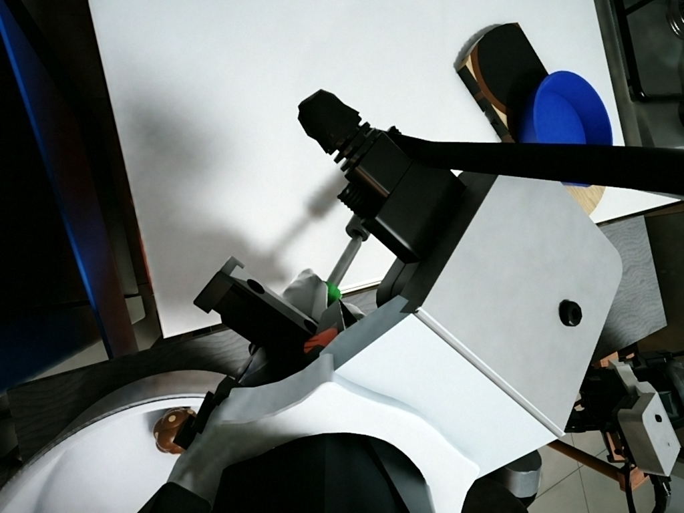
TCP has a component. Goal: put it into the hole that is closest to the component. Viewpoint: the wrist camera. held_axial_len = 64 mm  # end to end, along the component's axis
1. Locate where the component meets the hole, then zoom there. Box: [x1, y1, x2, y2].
[290, 220, 390, 320]
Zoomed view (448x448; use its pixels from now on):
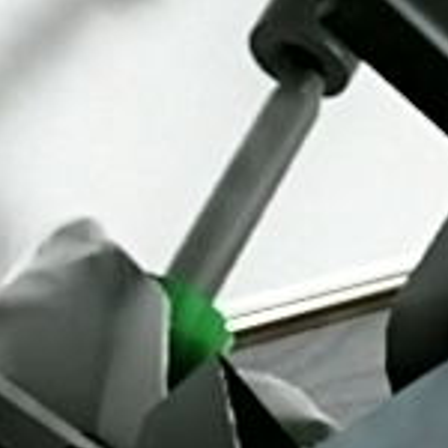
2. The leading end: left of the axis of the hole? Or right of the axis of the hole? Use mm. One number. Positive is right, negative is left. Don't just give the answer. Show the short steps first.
Leading end at (310, 75), hole at (297, 62)
Gap along the axis ≈ 1.8 mm
Pushed straight in, it lands at (316, 65)
Its miss has a component of 18.2 px right
Scale that way ≈ 7.33 px/mm
Offset = 18.2 / 7.33 = 2.5 mm
=> 2.5
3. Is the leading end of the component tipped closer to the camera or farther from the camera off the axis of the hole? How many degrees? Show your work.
If it were straight, the component would be seen about 58° from end-on
It's seen about 59° from end-on
Its tail end leans 59 - 58 = 1° farther from the camera, so its leading end points closer to the camera
=> 1° closer
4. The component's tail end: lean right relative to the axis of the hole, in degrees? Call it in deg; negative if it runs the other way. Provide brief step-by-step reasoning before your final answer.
Leading end at (310, 75)
30 mm back along its center line: (209, 251)
If it were straight, that would be at (211, 252)
The difference has a component of 2.1 px left
At about 7.92 px/mm, that's 2.1 / 7.92 = 0.3 mm
Its tail end leans asin(0.3 / 30) = 1° that way, so its leading end points right
=> -1
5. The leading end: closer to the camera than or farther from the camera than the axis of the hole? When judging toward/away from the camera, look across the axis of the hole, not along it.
closer
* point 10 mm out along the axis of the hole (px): (265, 117)
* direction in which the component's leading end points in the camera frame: [0.45, -0.77, 0.45]
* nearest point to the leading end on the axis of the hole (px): (291, 72)
